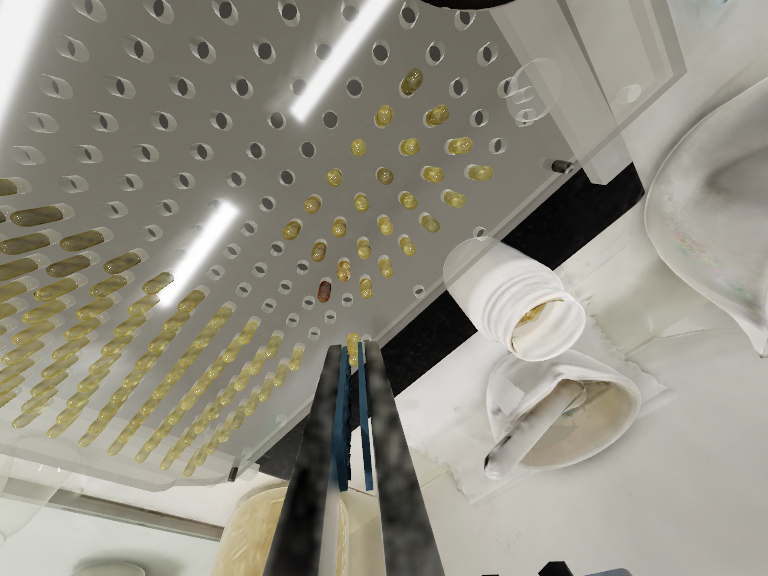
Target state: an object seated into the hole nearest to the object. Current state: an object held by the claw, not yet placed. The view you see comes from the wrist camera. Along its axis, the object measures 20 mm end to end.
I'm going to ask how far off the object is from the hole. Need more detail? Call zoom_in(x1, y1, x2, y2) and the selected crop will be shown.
zoom_in(290, 270, 410, 390)
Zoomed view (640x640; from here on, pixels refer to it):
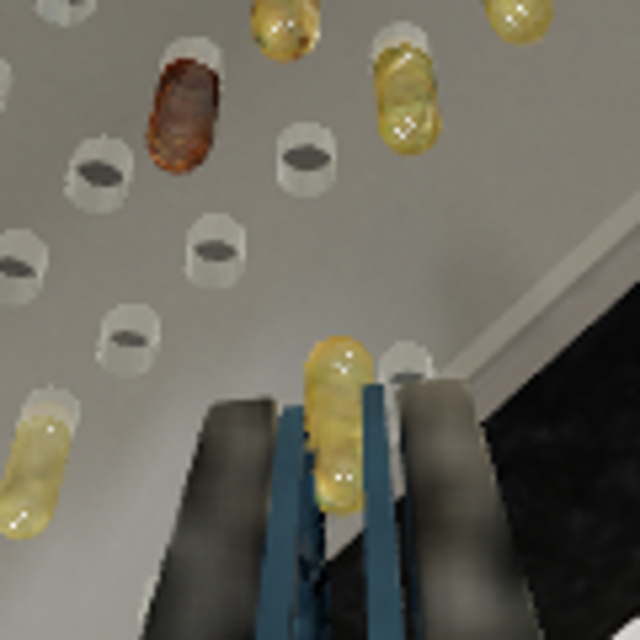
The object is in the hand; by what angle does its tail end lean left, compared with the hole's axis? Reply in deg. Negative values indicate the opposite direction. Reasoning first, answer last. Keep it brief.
Leading end at (338,348)
10 mm back along its center line: (341,422)
If it were straight, that would be at (340,421)
The difference has a component of 1.2 px right
At about 11.94 px/mm, that's 1.2 / 11.94 = 0.1 mm
Its tail end leans asin(0.1 / 10) = 1° that way, so its leading end points left
Final answer: -1
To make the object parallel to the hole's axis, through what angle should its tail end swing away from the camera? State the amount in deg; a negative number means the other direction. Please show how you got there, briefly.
If it were straight, the object would be seen about 37° from end-on
It's seen about 38° from end-on
Its tail end leans 38 - 37 = 1° farther from the camera, so its leading end points closer to the camera
Final answer: -1
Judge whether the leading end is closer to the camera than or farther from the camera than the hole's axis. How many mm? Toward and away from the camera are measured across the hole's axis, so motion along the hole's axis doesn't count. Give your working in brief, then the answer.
Leading end at (338,348), hole at (306,171)
Gap along the axis ≈ 26.1 mm
Pushed straight in, it lands at (336,199)
Its miss has a component of 27.9 px farther from the camera
Scale that way ≈ 8.07 px/mm
Offset = 27.9 / 8.07 = 3.5 mm
Final answer: 3.5 mm farther
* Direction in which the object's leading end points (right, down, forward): [-0.13, -0.46, 0.88]
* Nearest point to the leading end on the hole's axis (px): (303,318)
